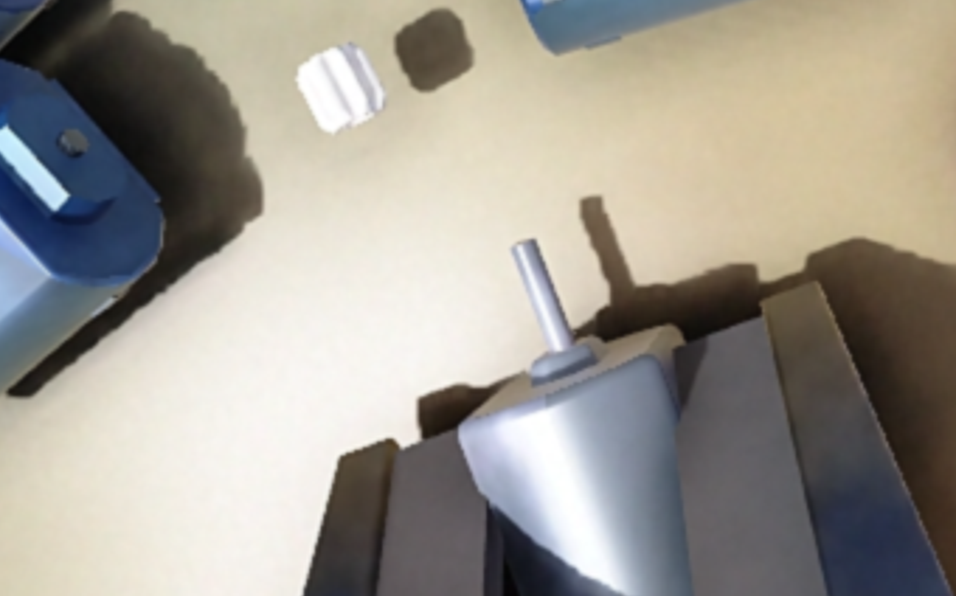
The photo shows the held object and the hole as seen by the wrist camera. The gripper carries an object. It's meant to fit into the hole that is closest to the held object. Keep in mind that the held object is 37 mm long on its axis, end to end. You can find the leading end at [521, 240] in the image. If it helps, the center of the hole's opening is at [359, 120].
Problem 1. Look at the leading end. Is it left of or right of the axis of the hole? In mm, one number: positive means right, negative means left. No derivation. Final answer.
+6
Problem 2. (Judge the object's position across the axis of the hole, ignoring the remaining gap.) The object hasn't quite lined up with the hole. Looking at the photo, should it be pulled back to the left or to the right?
It should be pulled back to the left.
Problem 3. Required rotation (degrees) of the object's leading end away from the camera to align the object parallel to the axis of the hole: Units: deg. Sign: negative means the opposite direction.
+1
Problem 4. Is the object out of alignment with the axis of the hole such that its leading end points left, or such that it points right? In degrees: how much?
6° right
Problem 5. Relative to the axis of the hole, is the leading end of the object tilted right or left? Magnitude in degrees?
6° right
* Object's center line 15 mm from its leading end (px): [597, 437]
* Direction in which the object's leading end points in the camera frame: [-0.36, -0.93, -0.03]
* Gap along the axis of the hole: 13 mm
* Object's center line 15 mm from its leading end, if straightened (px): [618, 428]
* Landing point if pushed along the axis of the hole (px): [439, 81]
